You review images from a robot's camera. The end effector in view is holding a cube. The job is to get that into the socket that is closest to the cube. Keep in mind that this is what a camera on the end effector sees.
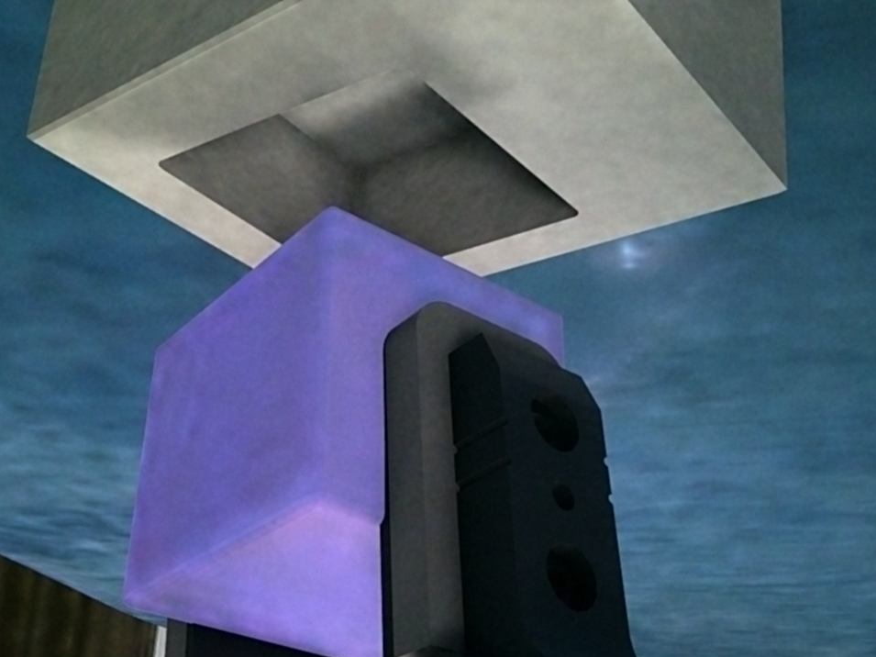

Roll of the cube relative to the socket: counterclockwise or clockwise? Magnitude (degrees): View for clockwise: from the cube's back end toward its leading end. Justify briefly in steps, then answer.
Across its leading end, its midline runs from [228, 278] to [461, 378]
Matched to the socket, that would run from [252, 262] to [437, 390]
So it's rolled about 14° counterclockwise
=> 14° counterclockwise
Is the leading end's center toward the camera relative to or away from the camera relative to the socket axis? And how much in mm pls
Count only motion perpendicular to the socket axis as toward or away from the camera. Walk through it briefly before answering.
Leading end at [352, 331], socket at [367, 190]
Gap along the axis ≈ 25.7 mm
Pushed straight in, it lands at [369, 154]
Its miss has a component of 36.2 px toward the camera
Scale that way ≈ 3.98 px/mm
Offset = 36.2 / 3.98 = 9.1 mm
=> 9.1 mm toward
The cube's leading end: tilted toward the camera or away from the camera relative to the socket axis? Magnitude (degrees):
10° away
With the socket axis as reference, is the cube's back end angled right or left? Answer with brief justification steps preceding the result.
Leading end at [352, 331]
30 mm back along its center line: [349, 554]
If it were straight, that would be at [329, 567]
The difference has a component of 18.1 px right
At about 8.74 px/mm, that's 18.1 / 8.74 = 2.1 mm
Its back end leans asin(2.1 / 30) = 4° that way, so its leading end points left
=> Right
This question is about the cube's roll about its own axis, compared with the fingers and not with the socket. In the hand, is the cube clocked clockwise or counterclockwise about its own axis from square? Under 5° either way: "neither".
neither
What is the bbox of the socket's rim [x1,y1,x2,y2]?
[151, 55, 582, 285]
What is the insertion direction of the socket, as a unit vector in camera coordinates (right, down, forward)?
[0.09, -0.94, 0.32]
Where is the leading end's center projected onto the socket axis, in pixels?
[351, 360]
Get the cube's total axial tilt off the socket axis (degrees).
11
